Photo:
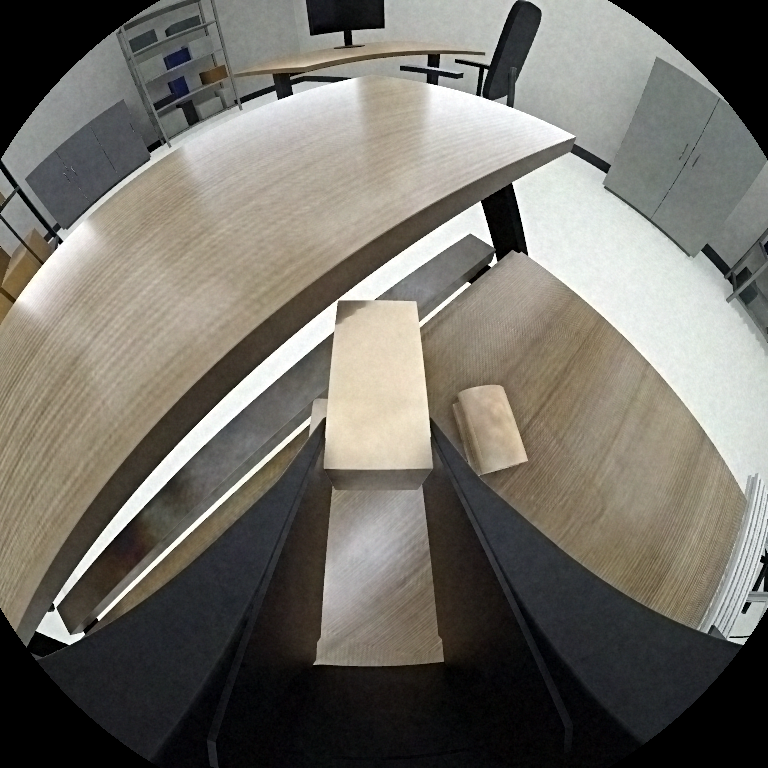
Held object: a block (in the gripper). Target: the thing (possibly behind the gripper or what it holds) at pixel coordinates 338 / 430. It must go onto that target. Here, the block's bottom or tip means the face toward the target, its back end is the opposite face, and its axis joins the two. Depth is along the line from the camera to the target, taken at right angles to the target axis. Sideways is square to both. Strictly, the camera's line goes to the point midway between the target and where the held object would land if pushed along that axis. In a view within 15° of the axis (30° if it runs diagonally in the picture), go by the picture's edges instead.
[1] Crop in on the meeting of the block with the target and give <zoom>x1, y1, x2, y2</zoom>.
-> <zoom>270, 270, 520, 520</zoom>
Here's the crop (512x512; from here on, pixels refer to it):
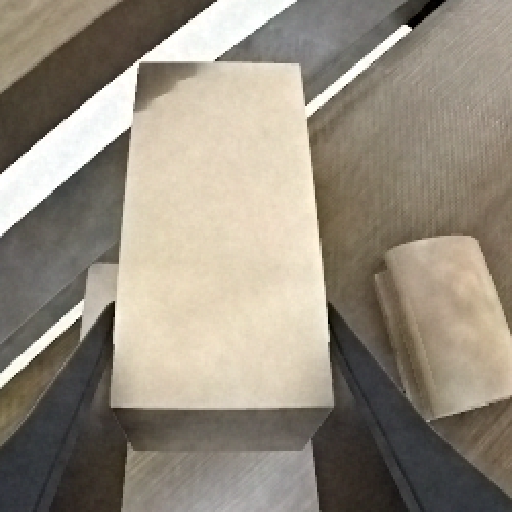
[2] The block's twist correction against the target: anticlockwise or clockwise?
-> The twist correction is clockwise.
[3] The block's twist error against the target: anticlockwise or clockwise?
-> The twist error is anticlockwise.
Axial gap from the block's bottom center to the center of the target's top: 22 mm
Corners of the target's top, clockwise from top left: (87, 260), (208, 264), (201, 399), (73, 391)
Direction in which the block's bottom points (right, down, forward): [-0.04, 0.52, 0.86]
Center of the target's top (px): (141, 327)
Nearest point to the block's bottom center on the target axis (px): (122, 299)
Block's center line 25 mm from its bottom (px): (219, 218)
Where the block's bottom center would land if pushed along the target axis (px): (221, 319)
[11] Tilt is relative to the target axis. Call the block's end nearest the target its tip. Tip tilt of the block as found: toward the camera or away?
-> As found, the tip is tilted 7° toward the camera.
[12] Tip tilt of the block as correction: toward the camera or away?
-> As correction, the tip should be tilted 7° away from the camera.
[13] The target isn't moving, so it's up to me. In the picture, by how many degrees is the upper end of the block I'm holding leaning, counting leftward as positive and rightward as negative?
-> -6°
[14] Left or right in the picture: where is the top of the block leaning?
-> Right
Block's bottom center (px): (217, 289)
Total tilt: 9 degrees
